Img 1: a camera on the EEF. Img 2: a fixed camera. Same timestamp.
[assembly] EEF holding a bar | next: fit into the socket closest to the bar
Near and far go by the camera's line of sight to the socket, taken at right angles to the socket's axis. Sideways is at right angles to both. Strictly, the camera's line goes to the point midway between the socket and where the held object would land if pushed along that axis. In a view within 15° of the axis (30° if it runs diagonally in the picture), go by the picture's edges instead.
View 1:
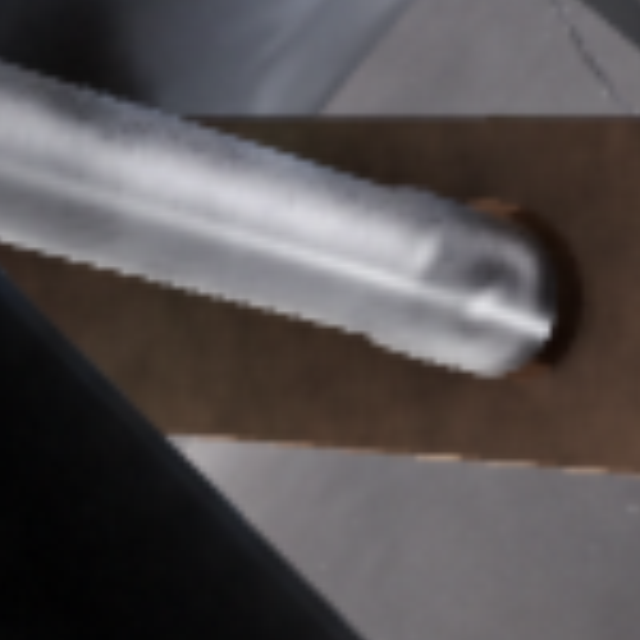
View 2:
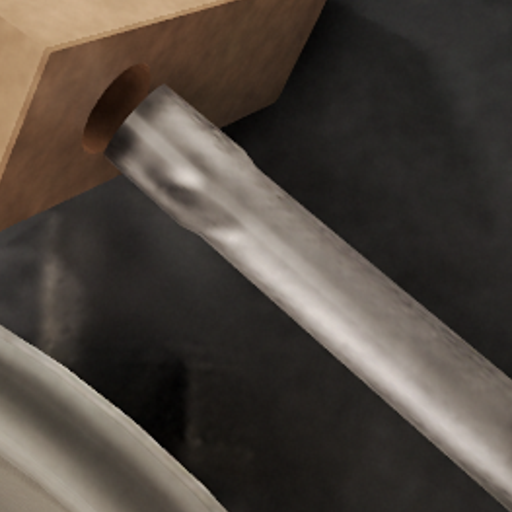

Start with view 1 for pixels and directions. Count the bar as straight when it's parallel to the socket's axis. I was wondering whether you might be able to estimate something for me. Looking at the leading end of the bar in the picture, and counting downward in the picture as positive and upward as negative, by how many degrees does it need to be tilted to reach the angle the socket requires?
-11°

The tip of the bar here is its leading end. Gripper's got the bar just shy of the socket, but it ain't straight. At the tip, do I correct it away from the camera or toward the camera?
Away
